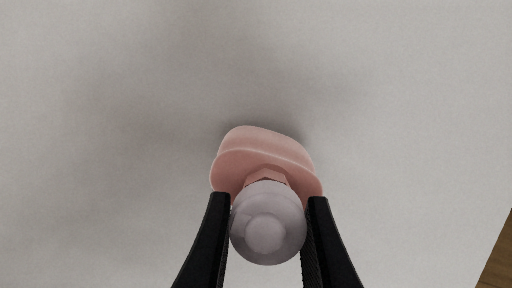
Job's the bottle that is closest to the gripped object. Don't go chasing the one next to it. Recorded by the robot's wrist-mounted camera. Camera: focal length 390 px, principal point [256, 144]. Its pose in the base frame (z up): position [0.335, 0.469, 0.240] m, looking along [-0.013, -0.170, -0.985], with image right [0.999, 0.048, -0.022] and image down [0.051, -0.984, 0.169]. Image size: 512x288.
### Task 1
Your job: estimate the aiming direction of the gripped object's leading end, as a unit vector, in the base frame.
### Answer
[0.00, 0.05, -1.00]

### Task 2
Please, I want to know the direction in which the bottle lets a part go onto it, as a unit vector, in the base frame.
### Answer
[0.00, 0.00, -1.00]

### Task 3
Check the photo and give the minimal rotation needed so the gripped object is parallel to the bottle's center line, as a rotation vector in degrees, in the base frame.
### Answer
[-3, 0, 0]

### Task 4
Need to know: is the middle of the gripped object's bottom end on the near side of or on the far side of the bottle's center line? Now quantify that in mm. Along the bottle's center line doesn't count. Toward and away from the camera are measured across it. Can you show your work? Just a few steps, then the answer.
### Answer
Leading end at [267, 213], bottle at [267, 204]
Gap along the axis ≈ 1.0 mm
Pushed straight on, it lands at [267, 212]
Its miss has a component of 8.2 px to the far side
Scale that way ≈ 2.69 px/mm
Offset = 8.2 / 2.69 = 3.0 mm
So: 3.0 mm to the far side

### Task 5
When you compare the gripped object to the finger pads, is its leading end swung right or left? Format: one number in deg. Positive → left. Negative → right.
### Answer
-2

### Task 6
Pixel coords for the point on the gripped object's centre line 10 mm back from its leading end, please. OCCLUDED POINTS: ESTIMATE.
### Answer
[267, 225]

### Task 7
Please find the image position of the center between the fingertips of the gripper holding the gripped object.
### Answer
[267, 208]

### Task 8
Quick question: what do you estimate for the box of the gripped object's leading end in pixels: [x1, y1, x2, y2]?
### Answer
[231, 179, 303, 246]

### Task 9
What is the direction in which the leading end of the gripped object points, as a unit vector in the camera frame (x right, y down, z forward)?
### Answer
[0.02, -0.22, 0.98]

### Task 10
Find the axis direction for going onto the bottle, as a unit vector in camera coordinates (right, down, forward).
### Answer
[0.02, -0.17, 0.99]

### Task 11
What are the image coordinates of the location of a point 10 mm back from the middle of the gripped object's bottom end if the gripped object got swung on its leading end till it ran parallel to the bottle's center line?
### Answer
[267, 223]
